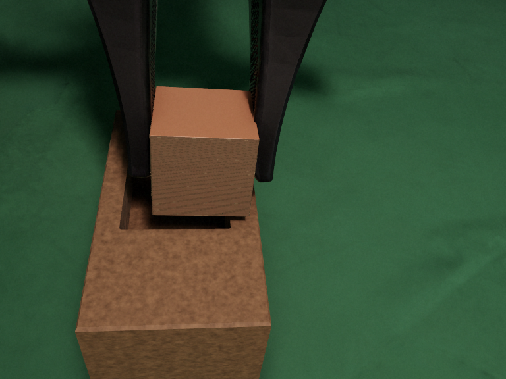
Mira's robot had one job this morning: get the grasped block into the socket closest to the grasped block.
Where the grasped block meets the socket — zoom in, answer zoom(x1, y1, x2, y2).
zoom(50, 20, 350, 320)
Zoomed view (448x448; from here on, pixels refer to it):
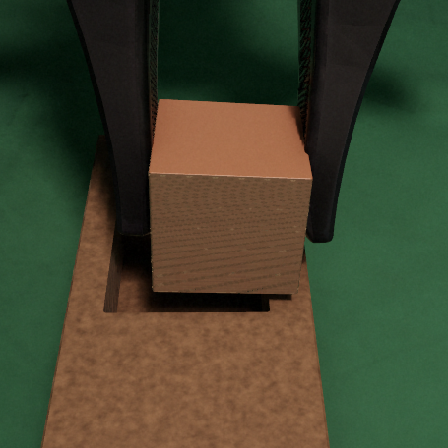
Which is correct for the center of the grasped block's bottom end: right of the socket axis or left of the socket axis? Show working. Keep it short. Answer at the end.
Lower end at (225, 250), socket at (189, 255)
Gap along the axis ≈ 3.2 mm
Pushed straight in, it lands at (225, 260)
Its miss has a component of 35.9 px right
Scale that way ≈ 4.39 px/mm
Offset = 35.9 / 4.39 = 8.2 mm
Answer: right
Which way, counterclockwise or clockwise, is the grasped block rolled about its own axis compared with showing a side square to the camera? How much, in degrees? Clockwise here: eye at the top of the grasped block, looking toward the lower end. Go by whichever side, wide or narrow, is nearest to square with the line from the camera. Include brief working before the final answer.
Across its lower end, its midline runs from (156, 248) to (292, 252)
Square to the camera, that would run from (156, 247) to (292, 253)
So it's rolled about 2° counterclockwise
Answer: 2° counterclockwise
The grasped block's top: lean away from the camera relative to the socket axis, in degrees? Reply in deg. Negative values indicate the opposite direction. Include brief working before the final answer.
Lower end at (225, 250)
20 mm back along its center line: (229, 175)
If it were straight, that would be at (227, 182)
The difference has a component of 7.0 px away from the camera
At about 3.06 px/mm, that's 7.0 / 3.06 = 2.3 mm
Its top leans asin(2.3 / 20) = 7° that way, so its lower end points toward the camera
Answer: 7
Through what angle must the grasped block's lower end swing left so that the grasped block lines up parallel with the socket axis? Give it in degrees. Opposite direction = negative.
-1
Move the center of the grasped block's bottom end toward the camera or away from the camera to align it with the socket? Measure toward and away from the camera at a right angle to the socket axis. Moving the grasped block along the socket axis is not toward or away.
away
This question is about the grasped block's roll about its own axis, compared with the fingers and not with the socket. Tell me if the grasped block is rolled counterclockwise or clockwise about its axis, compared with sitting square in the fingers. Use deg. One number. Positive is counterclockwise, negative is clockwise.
1
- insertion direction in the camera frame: [-0.09, 0.70, 0.70]
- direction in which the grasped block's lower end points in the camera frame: [-0.10, 0.78, 0.62]
